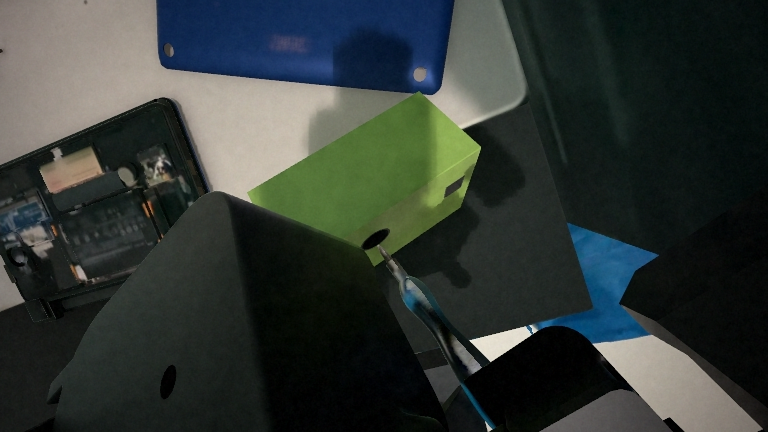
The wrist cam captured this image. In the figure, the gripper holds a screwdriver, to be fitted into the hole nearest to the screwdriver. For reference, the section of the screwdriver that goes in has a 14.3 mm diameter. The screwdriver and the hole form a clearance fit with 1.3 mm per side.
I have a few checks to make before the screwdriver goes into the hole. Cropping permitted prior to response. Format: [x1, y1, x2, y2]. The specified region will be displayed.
[330, 190, 470, 330]
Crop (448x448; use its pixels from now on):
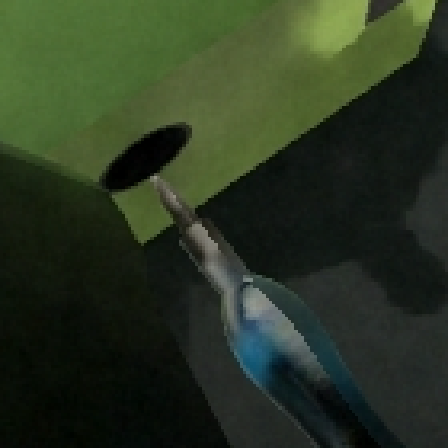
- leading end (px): (153,176)
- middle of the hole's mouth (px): (145,159)
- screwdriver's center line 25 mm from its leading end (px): (243,295)
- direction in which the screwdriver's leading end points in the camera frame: [-0.59, -0.74, 0.31]
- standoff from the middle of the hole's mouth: 2.7 mm
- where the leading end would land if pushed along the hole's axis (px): (145,164)
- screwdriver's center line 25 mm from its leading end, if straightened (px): (237,297)

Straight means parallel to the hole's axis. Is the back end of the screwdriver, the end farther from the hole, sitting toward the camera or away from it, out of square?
Away from it

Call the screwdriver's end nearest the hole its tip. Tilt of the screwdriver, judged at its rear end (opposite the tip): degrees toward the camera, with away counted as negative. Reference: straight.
-5°

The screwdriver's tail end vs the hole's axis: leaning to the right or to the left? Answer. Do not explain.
right

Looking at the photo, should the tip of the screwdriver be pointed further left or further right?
It should be pointed further right.
